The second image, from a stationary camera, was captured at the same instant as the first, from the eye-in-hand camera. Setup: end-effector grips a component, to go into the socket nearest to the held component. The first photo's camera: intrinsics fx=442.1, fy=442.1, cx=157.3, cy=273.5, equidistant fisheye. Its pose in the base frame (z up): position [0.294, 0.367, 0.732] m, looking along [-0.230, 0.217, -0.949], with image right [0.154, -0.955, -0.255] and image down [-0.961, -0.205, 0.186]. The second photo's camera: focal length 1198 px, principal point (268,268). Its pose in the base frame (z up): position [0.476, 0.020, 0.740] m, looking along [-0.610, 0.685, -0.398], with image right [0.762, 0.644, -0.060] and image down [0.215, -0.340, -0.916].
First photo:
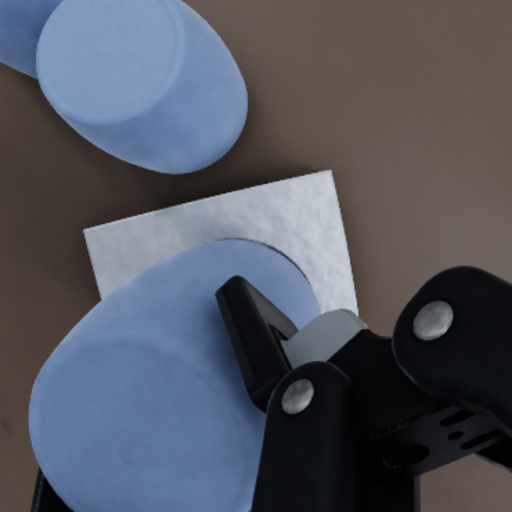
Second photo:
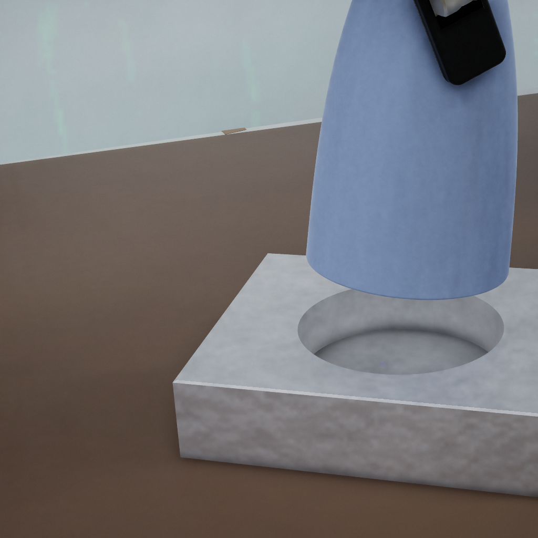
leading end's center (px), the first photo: (230,332)
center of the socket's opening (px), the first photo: (234,321)
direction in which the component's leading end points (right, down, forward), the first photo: [0.34, -0.11, 0.93]
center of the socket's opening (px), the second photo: (399,325)
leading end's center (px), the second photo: (406,262)
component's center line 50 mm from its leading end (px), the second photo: (418,136)
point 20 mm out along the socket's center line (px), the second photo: (398,279)
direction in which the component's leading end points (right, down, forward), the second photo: [-0.04, 0.93, 0.36]
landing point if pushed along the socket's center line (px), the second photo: (407,327)
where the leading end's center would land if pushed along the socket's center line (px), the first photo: (236,314)

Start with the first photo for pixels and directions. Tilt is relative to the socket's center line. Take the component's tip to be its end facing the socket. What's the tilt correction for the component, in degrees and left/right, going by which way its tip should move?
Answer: 6° left

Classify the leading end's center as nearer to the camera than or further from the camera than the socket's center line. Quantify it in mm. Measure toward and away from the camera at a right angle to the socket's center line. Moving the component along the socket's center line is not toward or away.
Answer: nearer, 3.8 mm

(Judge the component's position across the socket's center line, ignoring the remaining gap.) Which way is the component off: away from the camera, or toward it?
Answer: toward

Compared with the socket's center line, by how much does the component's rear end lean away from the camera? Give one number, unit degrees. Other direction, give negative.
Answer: -2

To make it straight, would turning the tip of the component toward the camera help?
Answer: Yes
